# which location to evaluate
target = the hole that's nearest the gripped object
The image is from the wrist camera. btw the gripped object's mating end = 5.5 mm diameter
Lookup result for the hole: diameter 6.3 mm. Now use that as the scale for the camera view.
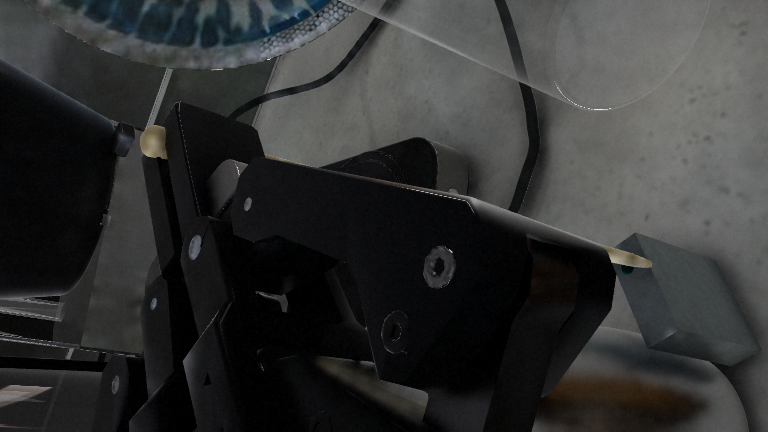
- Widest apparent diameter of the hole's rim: 15 px
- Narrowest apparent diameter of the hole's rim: 12 px
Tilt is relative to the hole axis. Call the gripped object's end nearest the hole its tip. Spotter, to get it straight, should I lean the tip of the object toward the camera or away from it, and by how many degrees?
Toward the camera, 8°
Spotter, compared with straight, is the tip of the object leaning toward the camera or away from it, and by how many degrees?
Away from the camera, 8°
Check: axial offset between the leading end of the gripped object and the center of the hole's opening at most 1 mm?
Yes
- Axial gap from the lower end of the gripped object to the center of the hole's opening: 0.7 mm
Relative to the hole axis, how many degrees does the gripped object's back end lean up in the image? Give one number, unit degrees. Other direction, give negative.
-2
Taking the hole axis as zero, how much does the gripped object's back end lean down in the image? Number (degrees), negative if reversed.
2
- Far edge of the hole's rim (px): (621, 265)
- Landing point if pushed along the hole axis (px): (651, 264)
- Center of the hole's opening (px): (627, 266)
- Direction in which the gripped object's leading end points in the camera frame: [0.73, 0.16, 0.67]
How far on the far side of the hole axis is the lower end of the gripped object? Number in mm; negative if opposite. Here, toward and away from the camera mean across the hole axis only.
-10.9
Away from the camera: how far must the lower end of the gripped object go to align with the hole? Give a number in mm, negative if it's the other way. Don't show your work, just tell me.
10.9
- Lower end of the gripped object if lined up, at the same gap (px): (626, 266)
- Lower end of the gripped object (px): (650, 264)
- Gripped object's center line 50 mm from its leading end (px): (583, 248)
